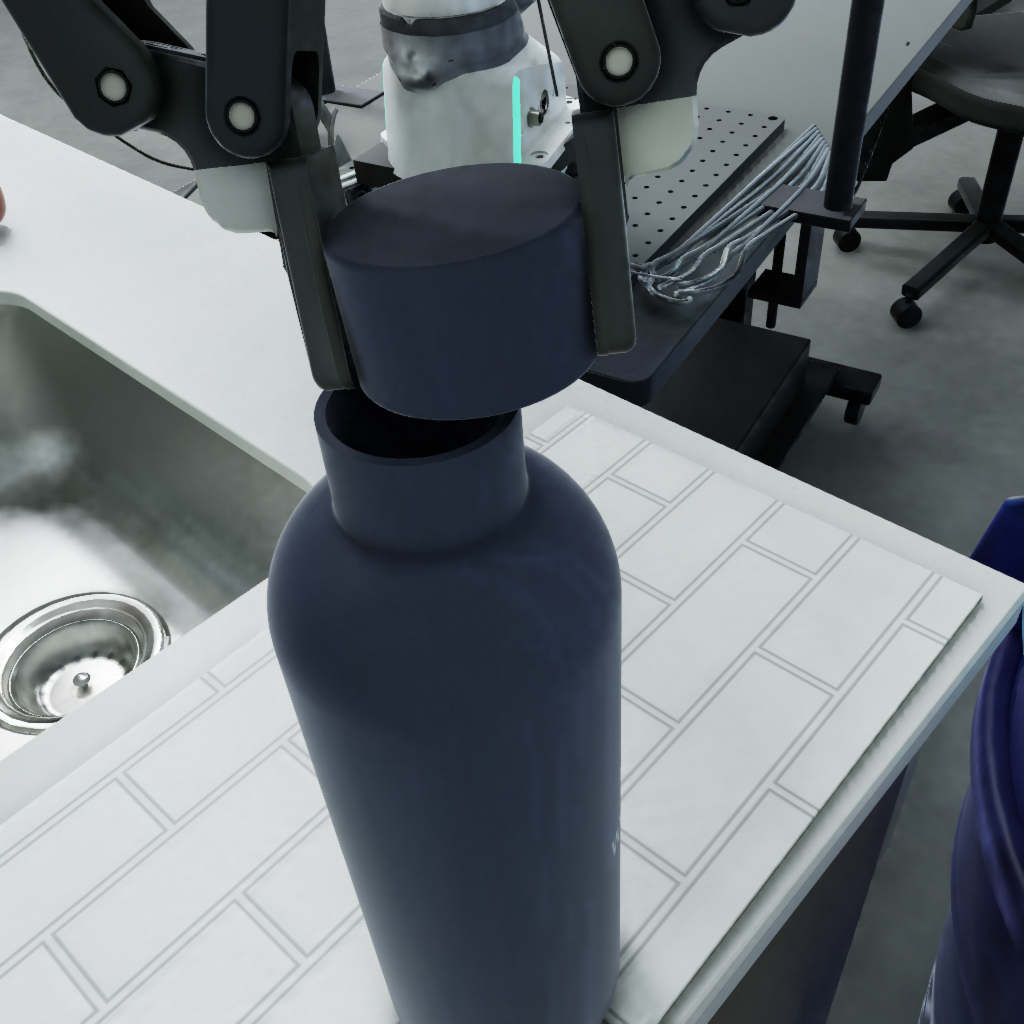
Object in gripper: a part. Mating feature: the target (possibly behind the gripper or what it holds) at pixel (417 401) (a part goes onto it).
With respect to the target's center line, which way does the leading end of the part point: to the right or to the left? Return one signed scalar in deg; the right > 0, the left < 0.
4
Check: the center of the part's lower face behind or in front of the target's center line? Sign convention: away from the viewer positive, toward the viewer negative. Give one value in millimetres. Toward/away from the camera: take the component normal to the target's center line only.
2
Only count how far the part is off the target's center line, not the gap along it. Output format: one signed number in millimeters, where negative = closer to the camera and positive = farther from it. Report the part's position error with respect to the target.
2
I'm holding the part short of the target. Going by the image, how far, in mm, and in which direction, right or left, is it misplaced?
12 mm, right
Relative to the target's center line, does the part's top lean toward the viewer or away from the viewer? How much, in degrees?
away, 4°
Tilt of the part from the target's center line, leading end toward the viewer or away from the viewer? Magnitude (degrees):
toward, 4°
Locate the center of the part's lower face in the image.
(479, 355)
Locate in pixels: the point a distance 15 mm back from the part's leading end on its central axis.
(464, 275)
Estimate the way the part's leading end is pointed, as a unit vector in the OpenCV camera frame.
[0.15, 0.78, 0.60]
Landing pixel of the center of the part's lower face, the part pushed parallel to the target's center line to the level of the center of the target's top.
(482, 388)
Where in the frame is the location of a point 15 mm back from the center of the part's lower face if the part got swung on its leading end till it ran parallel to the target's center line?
(471, 278)
